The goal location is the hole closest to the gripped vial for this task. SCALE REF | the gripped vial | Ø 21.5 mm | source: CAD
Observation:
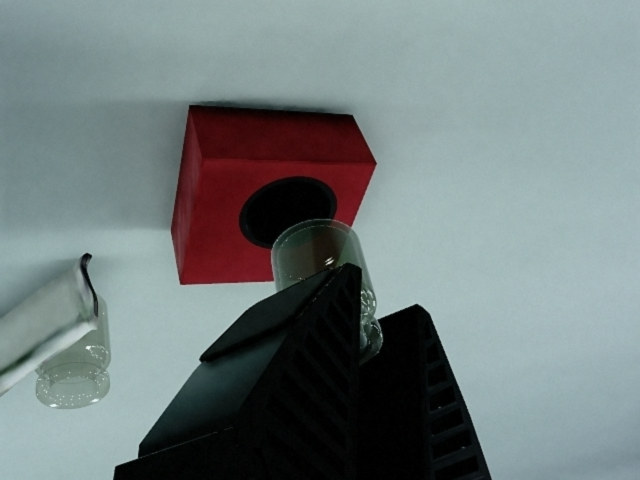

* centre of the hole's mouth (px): (288, 214)
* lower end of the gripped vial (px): (315, 250)
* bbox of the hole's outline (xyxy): [245, 181, 330, 245]
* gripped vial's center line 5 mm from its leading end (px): (318, 265)
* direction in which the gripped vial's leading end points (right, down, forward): [-0.16, -0.70, 0.69]
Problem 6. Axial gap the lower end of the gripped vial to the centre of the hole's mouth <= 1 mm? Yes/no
no
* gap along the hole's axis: 16.3 mm
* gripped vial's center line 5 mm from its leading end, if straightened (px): (321, 266)
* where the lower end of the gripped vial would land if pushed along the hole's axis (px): (298, 203)
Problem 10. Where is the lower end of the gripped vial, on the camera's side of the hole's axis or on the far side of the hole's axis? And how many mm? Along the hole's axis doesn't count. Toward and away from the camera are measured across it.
camera's side, 2.5 mm
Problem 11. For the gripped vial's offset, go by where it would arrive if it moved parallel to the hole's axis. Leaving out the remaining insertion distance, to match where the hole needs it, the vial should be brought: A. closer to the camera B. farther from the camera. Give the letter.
B
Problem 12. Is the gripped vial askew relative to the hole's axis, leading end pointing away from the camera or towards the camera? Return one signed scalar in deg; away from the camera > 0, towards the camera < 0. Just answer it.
4
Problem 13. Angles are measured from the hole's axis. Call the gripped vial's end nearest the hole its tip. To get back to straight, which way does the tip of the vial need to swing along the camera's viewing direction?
Toward the camera
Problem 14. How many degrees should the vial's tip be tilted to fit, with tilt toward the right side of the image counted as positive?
-6°
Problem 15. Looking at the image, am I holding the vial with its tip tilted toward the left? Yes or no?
No
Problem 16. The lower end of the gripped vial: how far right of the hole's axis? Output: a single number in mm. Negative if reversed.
3.3
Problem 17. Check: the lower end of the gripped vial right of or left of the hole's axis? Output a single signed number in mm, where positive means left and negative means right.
-3.3
